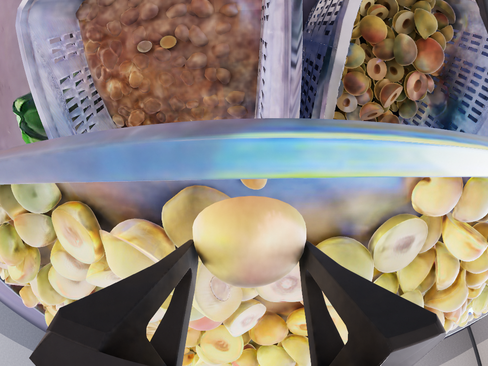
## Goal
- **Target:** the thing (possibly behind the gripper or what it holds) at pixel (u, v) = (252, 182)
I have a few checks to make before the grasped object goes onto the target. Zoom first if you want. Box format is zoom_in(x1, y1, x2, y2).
zoom_in(150, 140, 360, 350)
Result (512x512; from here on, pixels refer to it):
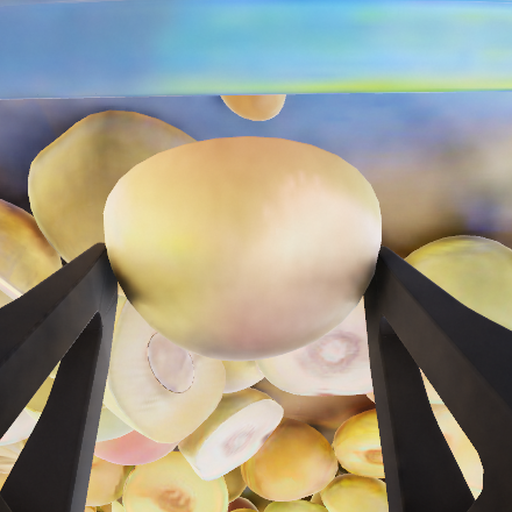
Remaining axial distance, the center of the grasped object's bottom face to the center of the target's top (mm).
46.4 mm
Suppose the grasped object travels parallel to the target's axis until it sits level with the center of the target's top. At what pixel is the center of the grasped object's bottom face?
(243, 91)
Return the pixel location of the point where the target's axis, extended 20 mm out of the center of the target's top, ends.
(252, 154)
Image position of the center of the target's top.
(251, 103)
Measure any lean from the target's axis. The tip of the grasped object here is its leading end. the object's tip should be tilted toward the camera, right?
no
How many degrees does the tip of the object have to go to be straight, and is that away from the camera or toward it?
5°, away from the camera
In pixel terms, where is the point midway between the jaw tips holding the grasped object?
(240, 270)
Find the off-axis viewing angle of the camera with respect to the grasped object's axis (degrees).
56°
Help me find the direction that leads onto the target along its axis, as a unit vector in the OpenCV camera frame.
[0.02, -0.62, 0.78]
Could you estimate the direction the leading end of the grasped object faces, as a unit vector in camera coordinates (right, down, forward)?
[0.02, -0.68, 0.73]
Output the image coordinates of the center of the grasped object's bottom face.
(243, 230)
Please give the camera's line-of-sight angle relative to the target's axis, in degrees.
38°
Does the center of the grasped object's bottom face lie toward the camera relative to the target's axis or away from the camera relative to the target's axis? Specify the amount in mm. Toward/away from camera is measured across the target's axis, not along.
Toward, 3.9 mm
